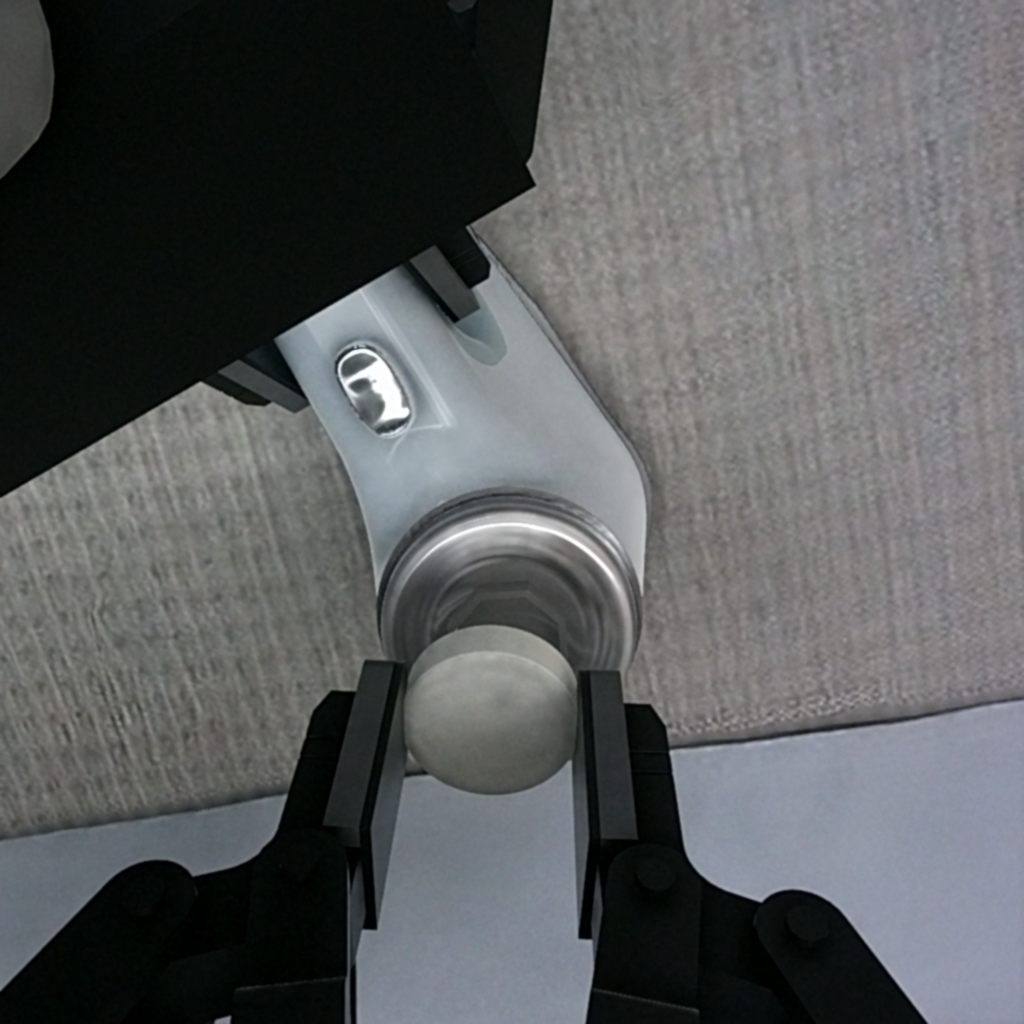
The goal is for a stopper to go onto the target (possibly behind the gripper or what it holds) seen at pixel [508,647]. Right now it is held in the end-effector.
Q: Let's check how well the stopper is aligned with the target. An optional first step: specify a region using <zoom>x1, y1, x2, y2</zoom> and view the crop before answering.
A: <zoom>400, 570, 670, 840</zoom>
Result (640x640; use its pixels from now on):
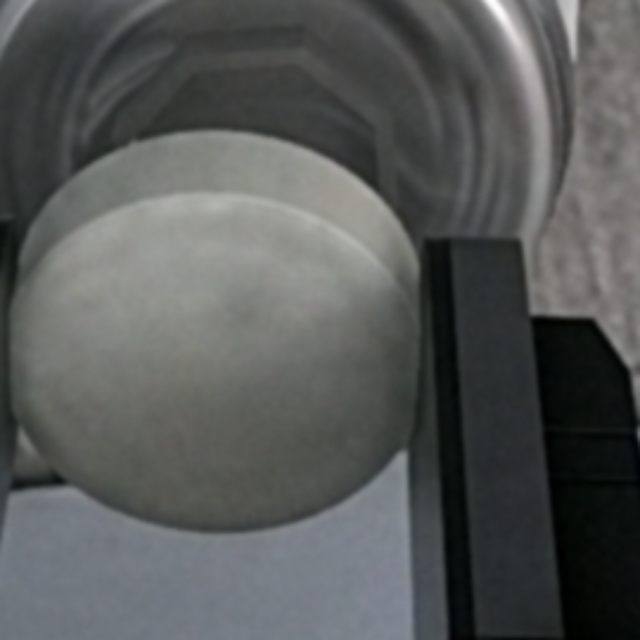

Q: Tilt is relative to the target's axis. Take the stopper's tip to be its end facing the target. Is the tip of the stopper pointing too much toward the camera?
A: Yes

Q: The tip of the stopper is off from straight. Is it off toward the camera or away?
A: toward

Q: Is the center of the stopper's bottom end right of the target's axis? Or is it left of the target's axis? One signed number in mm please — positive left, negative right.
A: +2

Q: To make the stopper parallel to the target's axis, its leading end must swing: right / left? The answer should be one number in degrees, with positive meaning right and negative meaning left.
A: -0.9
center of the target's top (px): (256, 183)
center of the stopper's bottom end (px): (219, 303)
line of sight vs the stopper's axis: 37.4 deg
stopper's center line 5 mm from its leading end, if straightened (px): (217, 334)
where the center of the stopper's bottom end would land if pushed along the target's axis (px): (226, 182)
